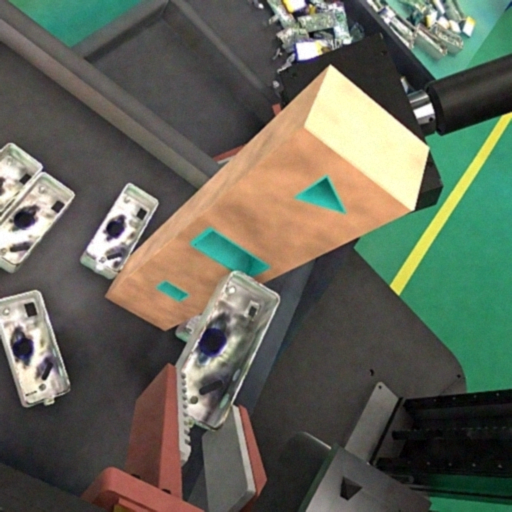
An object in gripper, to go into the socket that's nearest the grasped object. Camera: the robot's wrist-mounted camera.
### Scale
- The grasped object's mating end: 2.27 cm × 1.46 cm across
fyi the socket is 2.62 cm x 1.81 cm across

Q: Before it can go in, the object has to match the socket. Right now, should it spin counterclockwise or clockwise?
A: clockwise

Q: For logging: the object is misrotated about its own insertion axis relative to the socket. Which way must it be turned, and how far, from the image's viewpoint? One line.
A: clockwise 6 degrees

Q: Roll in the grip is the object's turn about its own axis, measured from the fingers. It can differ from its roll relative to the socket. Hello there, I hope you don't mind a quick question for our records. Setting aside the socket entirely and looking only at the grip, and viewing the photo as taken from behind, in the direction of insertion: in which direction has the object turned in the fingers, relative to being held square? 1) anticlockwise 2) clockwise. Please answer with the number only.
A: 1

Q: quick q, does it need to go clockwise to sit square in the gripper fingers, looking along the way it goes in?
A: yes

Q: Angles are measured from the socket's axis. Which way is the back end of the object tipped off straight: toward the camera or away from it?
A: The back end is tipped away from the camera.

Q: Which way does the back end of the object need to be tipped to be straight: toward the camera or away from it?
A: The back end needs to be tipped toward the camera.

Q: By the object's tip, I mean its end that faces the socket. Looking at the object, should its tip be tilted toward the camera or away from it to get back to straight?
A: away

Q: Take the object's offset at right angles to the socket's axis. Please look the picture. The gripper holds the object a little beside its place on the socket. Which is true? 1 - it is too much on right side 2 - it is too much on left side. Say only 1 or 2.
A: 1

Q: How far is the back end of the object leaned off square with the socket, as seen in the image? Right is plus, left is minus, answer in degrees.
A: -4°
